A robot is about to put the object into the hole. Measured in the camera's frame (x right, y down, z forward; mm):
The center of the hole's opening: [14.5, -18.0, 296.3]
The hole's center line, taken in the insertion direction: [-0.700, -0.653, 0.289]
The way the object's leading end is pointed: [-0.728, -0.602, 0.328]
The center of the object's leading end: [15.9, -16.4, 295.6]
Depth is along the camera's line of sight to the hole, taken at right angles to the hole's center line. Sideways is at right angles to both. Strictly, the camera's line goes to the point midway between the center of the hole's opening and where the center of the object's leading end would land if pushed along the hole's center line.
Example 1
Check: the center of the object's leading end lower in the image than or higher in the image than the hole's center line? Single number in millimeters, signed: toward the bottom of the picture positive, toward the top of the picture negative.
0

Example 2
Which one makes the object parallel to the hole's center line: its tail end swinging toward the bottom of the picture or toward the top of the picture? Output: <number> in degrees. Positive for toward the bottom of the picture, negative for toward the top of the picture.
3

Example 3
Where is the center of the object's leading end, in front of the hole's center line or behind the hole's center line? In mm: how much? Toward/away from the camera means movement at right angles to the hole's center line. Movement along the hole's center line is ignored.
0 mm

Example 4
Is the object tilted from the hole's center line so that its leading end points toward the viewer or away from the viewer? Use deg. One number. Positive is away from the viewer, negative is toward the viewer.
2
